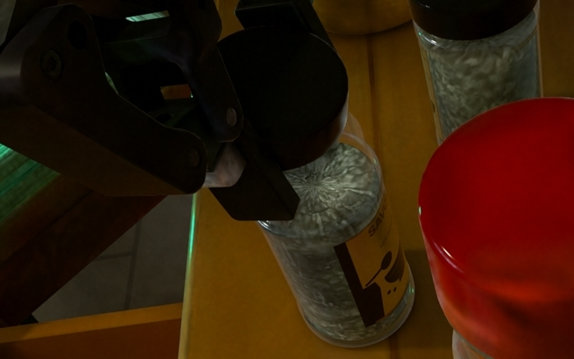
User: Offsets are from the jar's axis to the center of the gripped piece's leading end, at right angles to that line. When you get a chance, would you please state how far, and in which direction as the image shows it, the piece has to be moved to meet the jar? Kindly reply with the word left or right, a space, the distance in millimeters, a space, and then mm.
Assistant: right 4 mm
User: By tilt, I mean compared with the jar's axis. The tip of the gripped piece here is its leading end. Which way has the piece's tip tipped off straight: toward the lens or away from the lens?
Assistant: Away from the lens, by 9.4°.
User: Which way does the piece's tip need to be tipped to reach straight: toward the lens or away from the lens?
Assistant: Toward the lens, by 9.4°.
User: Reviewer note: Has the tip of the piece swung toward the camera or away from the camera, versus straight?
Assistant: The tip has swung 9.4° away from the camera.
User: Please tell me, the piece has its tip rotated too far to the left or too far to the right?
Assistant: Too far to the left.
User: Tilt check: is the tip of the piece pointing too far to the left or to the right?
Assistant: left
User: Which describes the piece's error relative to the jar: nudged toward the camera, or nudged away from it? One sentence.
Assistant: It's nudged away from the camera.
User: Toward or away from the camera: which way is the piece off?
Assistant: Away from the camera
